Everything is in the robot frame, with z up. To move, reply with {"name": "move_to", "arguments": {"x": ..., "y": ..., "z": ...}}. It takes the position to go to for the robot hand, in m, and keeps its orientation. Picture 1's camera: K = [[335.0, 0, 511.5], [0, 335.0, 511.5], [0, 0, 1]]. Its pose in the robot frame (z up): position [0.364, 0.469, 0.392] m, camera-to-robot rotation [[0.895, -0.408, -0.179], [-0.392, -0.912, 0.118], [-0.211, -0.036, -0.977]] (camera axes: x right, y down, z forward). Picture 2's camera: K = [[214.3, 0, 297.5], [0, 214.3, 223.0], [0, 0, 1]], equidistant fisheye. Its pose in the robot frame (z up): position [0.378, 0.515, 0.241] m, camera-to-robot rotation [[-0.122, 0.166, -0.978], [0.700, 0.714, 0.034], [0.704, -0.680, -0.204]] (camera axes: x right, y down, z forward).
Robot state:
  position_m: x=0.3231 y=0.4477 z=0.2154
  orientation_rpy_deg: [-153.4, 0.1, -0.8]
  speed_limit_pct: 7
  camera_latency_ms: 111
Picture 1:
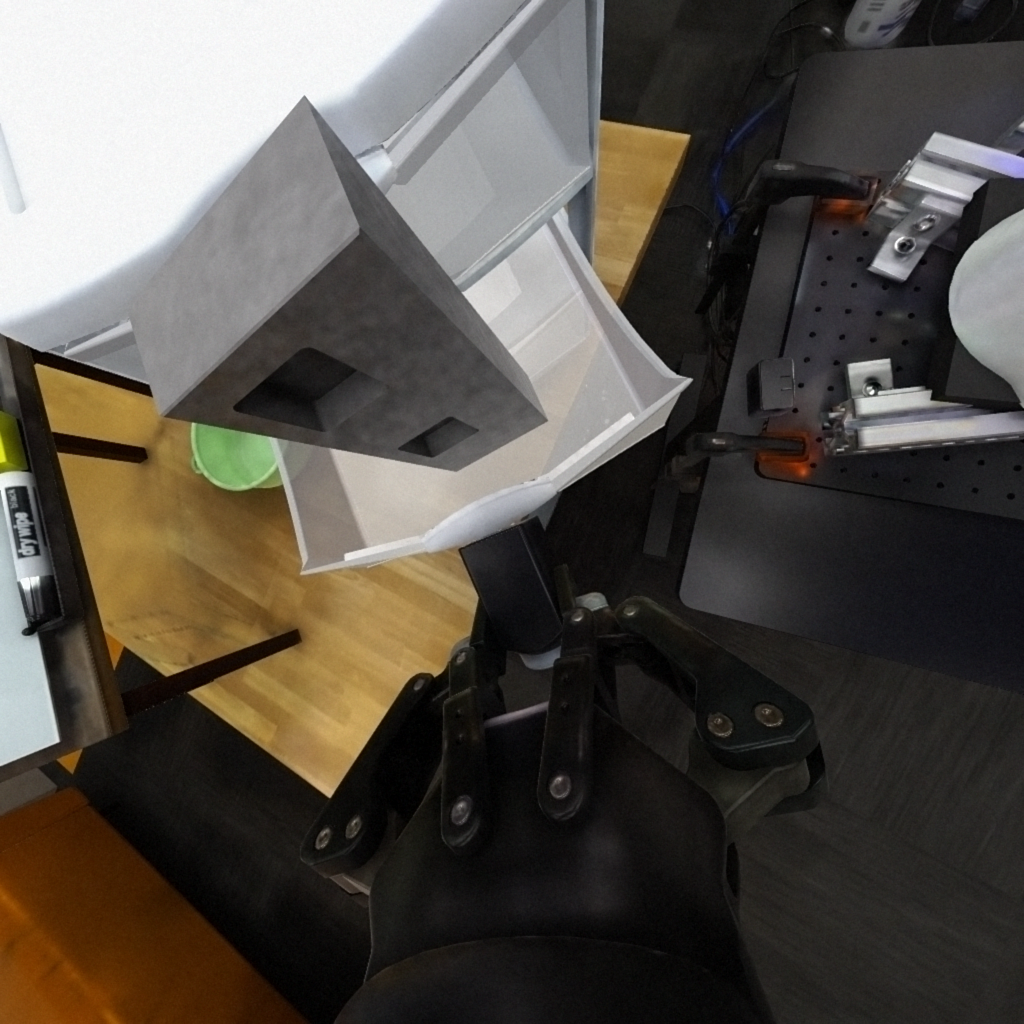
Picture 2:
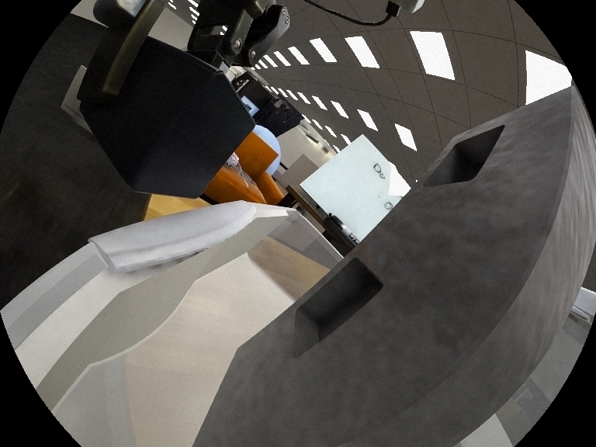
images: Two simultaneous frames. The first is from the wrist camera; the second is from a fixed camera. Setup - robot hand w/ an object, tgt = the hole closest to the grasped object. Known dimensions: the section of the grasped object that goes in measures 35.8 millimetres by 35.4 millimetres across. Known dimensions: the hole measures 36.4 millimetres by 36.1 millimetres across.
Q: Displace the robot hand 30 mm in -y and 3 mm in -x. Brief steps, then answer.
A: Now at x=0.3231 y=0.4477 z=0.2154
Move by x=-0.0030 y=-0.0300 z=0.0000
x: 0.3231 - 0.0030 = 0.3201
y: 0.4477 - 0.0300 = 0.4177
z: 0.2154 + 0.0000 = 0.2154
So: {"name": "move_to", "arguments": {"x": 0.3201, "y": 0.4177, "z": 0.2154}}
